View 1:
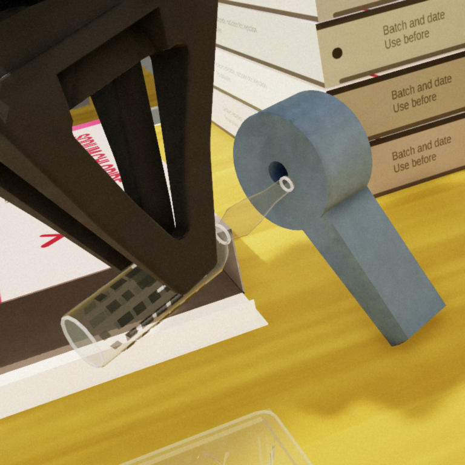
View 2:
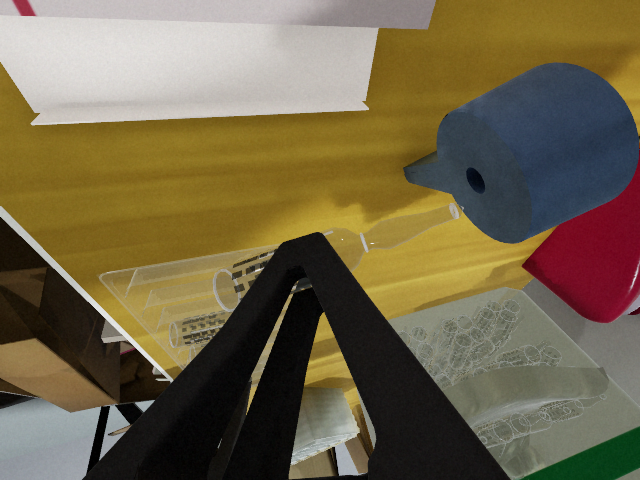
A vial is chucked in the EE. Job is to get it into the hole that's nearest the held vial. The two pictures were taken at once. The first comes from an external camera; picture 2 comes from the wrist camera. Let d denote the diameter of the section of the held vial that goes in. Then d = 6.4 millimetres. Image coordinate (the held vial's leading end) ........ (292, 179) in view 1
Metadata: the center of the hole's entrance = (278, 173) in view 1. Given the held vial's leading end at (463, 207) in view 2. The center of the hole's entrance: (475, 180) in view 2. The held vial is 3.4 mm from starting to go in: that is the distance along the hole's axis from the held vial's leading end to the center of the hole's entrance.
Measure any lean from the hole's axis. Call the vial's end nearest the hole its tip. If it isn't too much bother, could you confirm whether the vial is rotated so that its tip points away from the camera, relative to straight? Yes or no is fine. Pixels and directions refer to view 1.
No
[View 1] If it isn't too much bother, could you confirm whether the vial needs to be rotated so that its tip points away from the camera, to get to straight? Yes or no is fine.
Yes
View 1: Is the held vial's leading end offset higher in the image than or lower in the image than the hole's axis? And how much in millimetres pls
4 mm lower
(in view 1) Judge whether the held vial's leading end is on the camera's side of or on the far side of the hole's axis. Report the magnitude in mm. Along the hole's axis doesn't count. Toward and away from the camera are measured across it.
8 mm to the camera's side
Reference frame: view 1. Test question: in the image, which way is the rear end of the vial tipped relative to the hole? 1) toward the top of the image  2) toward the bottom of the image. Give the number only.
2
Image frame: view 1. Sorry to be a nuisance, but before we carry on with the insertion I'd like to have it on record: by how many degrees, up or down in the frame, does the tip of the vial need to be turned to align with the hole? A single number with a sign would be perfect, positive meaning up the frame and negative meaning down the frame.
-6°
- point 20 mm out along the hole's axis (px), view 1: (235, 197)
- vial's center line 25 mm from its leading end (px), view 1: (237, 221)
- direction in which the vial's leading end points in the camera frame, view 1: [0.67, -0.52, 0.52]
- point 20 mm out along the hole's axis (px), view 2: (409, 213)
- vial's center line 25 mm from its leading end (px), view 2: (384, 235)
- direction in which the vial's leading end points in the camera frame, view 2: [0.93, -0.33, -0.18]
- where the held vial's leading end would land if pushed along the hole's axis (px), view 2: (474, 202)
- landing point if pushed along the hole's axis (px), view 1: (299, 175)
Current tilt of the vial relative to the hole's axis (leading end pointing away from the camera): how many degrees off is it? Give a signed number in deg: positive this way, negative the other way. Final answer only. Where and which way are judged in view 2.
-3
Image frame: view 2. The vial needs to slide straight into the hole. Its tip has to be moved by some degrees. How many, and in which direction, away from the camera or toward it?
3 degrees, away from the camera.
